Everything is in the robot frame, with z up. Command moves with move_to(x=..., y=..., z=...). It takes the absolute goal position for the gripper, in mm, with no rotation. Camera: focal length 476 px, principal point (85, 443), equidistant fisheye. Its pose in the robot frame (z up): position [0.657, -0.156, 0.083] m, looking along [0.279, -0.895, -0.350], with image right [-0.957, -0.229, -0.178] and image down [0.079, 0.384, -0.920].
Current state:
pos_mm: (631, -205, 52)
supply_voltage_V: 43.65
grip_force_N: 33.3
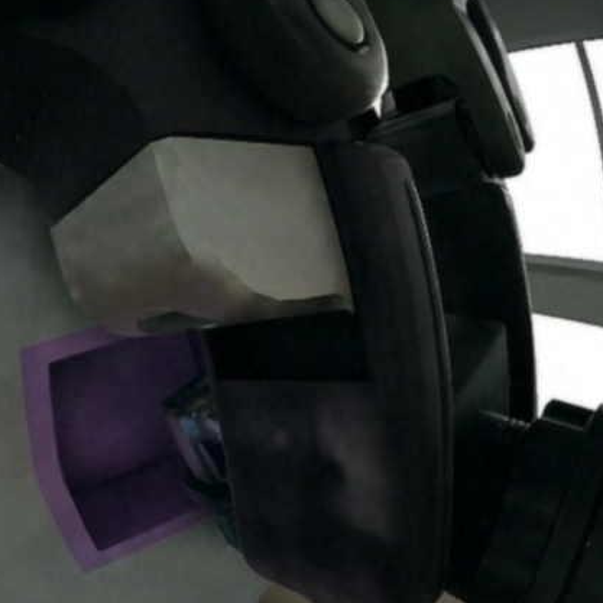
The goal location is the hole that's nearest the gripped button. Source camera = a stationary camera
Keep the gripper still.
move_to(x=631, y=-205, z=52)
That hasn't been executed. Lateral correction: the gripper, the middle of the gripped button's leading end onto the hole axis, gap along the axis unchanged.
move_to(x=643, y=-196, z=55)
